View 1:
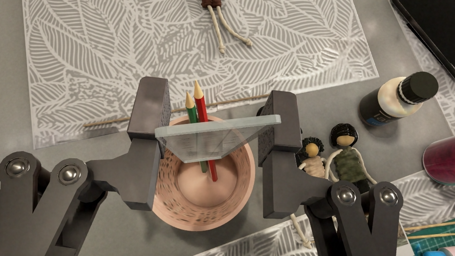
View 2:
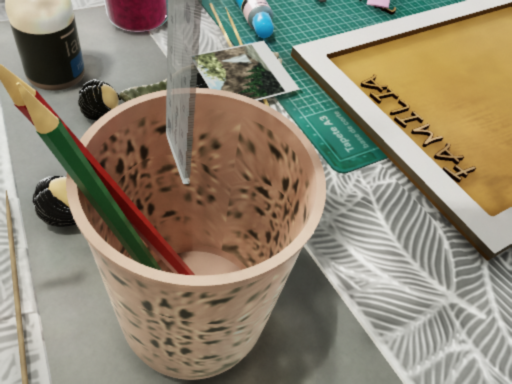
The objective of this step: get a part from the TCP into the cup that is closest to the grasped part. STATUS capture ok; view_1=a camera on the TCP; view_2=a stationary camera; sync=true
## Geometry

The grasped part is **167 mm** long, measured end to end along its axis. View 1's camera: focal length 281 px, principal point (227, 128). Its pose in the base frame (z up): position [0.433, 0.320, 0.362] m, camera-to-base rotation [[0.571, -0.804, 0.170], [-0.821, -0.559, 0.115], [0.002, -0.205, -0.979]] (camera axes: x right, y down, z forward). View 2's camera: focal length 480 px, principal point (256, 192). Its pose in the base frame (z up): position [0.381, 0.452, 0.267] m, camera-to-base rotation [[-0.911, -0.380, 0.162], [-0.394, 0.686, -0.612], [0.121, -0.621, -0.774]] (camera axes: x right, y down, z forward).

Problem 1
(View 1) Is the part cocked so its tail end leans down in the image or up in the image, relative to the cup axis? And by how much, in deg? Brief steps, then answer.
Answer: Leading end at (202, 159)
50 mm back along its center line: (204, 156)
If it were straight, that would be at (196, 152)
The difference has a component of 3.6 px down in the image
At about 1.58 px/mm, that's 3.6 / 1.58 = 2.3 mm
Its tail end leans asin(2.3 / 50) = 3° that way, so its leading end points up in the image
Answer: 3 degrees down

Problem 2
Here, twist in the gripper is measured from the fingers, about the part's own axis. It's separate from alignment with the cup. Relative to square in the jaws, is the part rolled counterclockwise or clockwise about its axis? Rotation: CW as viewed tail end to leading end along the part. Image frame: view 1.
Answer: counterclockwise

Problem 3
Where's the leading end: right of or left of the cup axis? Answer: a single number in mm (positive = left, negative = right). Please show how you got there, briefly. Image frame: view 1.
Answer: Leading end at (202, 159), cup at (197, 170)
Gap along the axis ≈ 2.1 mm
Pushed straight in, it lands at (203, 160)
Its miss has a component of 5.5 px right
Scale that way ≈ 1.24 px/mm
Offset = 5.5 / 1.24 = 4.4 mm
Answer: -4.4

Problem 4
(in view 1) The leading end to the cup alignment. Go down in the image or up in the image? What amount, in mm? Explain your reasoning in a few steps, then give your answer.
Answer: Leading end at (202, 159), cup at (197, 170)
Gap along the axis ≈ 2.1 mm
Pushed straight in, it lands at (203, 160)
Its miss has a component of 10.3 px up in the image
Scale that way ≈ 1.24 px/mm
Offset = 10.3 / 1.24 = 8.3 mm
Answer: 8.3 mm down
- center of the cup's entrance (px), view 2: (200, 170)
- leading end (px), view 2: (177, 159)
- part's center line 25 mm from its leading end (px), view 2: (179, 101)
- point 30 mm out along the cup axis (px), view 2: (204, 108)
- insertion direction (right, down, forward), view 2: [-0.12, 0.62, 0.77]
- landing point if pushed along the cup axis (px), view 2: (177, 163)
